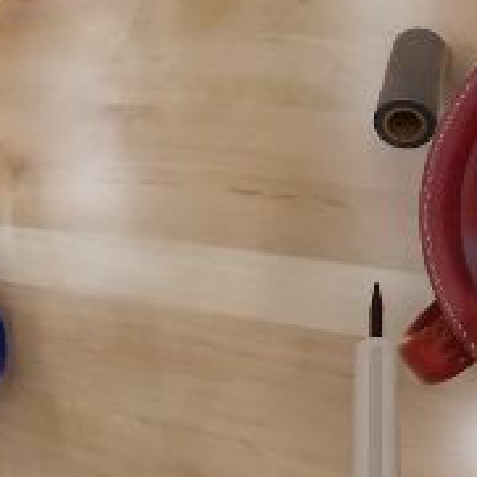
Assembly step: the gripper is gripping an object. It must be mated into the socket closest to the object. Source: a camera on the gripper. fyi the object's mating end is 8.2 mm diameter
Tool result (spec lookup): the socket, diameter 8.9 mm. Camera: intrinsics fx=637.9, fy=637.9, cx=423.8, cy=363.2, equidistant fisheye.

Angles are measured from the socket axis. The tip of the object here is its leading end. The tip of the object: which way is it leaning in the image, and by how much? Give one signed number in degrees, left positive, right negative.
7°

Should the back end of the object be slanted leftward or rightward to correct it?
It should be slanted leftward.

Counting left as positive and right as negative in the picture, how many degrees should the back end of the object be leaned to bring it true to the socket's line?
7°

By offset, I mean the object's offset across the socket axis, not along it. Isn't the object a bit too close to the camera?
No

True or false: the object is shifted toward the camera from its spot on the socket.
False
